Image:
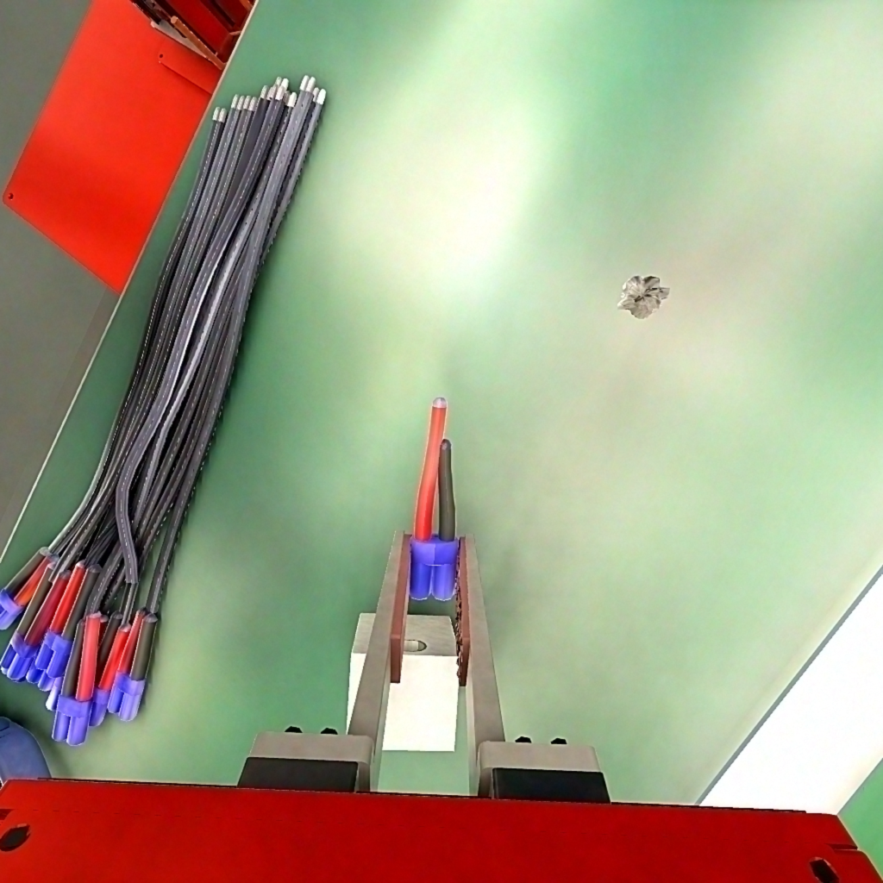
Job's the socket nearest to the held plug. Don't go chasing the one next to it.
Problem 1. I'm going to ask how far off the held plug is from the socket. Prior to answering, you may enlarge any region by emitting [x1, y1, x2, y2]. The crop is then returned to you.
[250, 400, 560, 710]
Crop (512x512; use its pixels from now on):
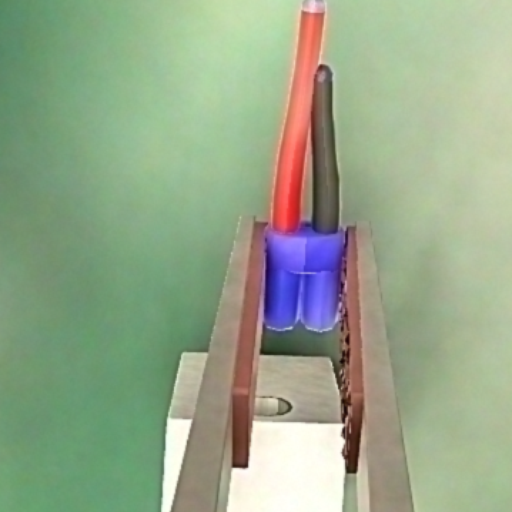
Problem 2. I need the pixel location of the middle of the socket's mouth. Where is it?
(248, 405)
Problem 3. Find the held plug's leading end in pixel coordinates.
(299, 321)
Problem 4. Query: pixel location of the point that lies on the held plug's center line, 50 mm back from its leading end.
(312, 121)
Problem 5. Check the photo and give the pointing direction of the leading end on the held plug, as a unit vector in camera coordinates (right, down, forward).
[-0.06, 0.95, 0.29]
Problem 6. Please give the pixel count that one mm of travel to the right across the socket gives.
4.1
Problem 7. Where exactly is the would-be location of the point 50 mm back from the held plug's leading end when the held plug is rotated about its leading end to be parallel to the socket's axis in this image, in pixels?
(312, 108)
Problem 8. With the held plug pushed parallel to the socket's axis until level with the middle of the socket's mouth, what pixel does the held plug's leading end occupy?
(292, 422)
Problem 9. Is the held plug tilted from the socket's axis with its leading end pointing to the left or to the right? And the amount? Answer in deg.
0°
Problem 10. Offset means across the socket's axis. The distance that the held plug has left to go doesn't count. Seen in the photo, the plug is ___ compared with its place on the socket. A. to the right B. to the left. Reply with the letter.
A
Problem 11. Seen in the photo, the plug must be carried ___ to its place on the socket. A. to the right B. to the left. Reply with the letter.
B
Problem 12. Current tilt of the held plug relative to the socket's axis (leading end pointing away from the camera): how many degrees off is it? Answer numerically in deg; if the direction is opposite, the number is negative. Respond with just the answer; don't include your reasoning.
16
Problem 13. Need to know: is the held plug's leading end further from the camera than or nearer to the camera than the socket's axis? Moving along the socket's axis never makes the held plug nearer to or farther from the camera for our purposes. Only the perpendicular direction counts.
Nearer
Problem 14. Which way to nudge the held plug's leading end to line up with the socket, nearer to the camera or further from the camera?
Further
